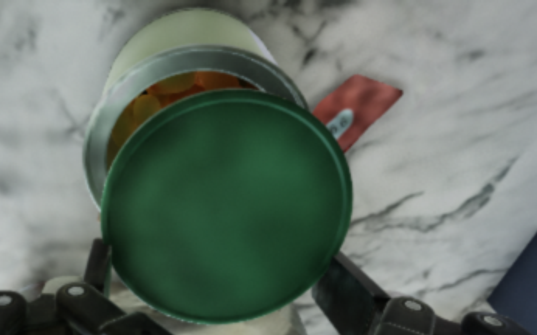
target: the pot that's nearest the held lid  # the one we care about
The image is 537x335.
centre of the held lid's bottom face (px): (222, 217)
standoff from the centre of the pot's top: 15 mm
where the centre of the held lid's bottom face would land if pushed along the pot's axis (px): (218, 195)

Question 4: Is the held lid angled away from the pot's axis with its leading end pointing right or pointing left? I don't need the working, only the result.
left

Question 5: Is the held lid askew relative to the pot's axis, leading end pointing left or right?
left
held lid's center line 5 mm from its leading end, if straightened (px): (224, 226)
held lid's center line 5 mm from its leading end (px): (225, 223)

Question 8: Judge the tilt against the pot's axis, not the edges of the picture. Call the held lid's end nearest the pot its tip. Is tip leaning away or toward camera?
away

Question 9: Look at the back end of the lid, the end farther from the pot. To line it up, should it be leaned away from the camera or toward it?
Away
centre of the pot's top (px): (194, 169)

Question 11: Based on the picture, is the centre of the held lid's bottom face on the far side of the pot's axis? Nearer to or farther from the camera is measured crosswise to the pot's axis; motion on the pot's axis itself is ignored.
yes

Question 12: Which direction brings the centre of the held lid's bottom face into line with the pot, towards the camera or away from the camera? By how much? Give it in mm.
towards, 13 mm
